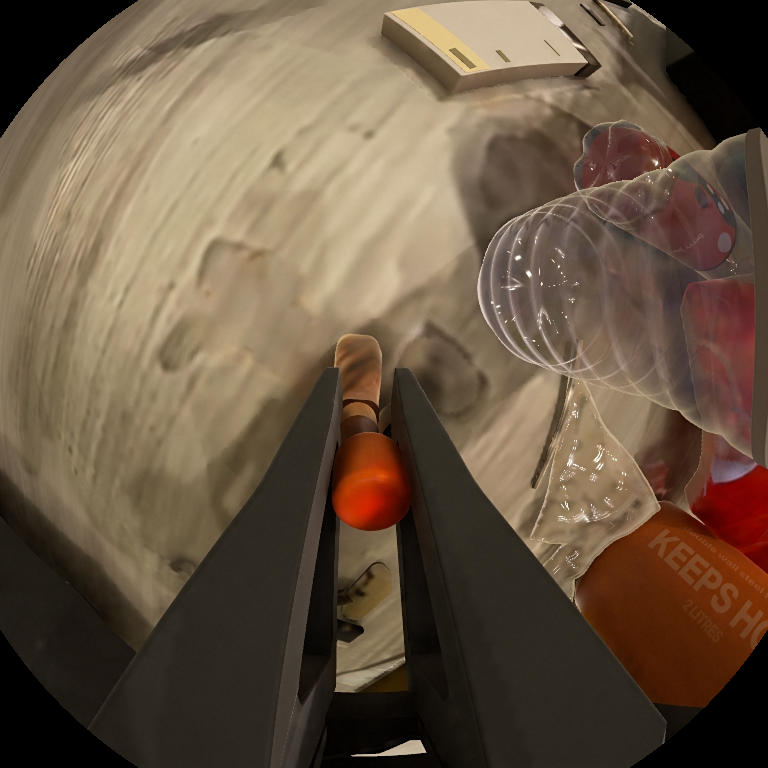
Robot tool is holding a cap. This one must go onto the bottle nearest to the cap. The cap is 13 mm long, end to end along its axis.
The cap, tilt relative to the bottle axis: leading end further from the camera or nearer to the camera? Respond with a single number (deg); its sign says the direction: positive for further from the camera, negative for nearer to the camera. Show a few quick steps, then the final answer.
If it were straight, the cap would be seen about 28° from end-on
It's seen about 30° from end-on
Its rear end leans 30 - 28 = 2° further from the camera, so its leading end points nearer to the camera
So: -2
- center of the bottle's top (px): (358,434)
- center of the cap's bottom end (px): (368,460)
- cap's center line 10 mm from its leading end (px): (371,492)
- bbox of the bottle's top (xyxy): [337, 415, 379, 453]
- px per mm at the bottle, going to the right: 4.6
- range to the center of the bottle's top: 6.9 cm
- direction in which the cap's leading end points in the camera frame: [-0.08, -0.28, 0.96]
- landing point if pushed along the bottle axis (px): (365,434)
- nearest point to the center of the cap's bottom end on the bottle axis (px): (359,461)
